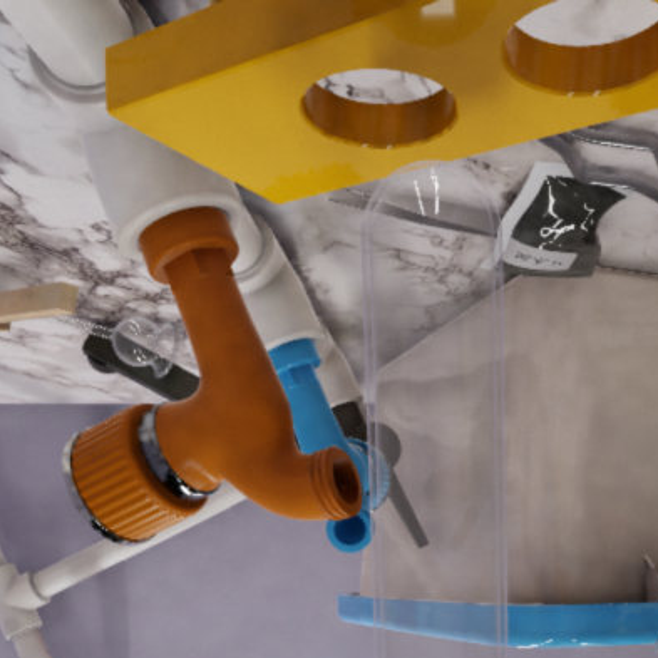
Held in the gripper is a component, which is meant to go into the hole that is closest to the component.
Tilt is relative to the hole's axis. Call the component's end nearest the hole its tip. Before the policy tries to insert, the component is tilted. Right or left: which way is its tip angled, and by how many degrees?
Left, 2 degrees

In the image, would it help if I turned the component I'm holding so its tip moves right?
Yes

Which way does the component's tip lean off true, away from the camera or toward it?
Toward

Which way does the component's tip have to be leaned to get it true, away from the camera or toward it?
Away

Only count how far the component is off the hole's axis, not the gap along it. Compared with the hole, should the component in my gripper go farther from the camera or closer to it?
It should go farther from the camera.

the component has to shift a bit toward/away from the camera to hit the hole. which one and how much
away, 5.3 mm

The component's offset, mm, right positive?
7.1 mm

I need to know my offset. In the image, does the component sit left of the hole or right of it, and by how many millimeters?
Right of it, 7.1 mm
